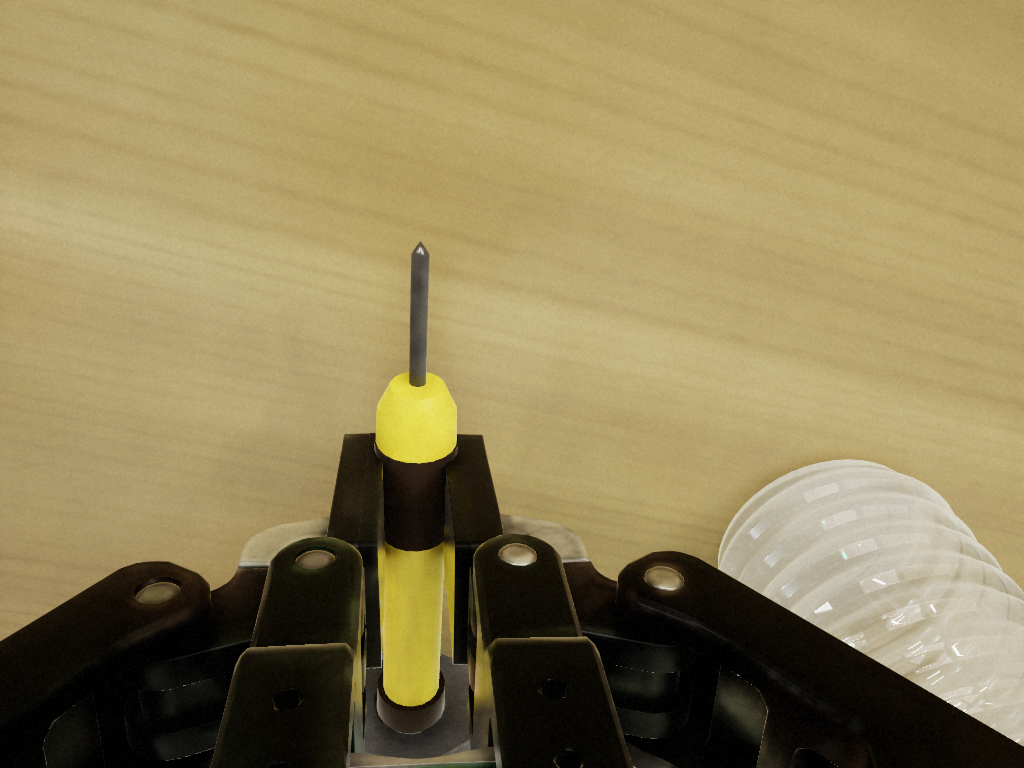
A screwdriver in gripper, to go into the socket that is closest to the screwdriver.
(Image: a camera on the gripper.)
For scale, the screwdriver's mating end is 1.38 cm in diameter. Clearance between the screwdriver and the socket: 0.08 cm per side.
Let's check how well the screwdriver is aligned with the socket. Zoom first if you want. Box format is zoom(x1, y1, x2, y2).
zoom(290, 428, 630, 768)
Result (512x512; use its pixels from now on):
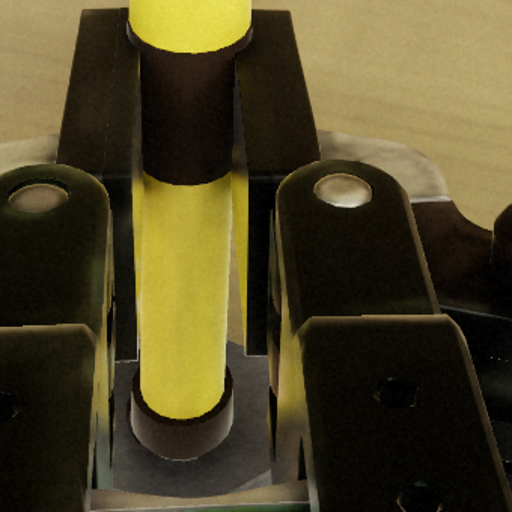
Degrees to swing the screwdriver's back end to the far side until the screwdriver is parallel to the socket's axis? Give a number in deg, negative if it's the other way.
+1
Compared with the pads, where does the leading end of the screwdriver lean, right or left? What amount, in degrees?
0 degrees
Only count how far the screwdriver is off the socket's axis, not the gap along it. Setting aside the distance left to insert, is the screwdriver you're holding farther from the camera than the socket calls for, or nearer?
Nearer
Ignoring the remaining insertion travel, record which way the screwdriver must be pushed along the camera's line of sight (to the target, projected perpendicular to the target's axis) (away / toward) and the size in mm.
Away, 5 mm
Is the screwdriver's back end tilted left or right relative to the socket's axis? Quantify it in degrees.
Left, 1 degree
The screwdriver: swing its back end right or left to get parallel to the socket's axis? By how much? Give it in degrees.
Right, 1 degree
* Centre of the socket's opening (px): (180, 411)
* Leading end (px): (181, 430)
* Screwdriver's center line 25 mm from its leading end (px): (184, 300)
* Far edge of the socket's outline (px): (182, 368)
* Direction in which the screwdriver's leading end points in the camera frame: [-0.07, 0.86, 0.51]
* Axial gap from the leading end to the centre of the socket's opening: 2 mm
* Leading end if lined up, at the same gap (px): (181, 401)
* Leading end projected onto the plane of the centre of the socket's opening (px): (181, 440)
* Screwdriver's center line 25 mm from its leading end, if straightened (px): (186, 298)
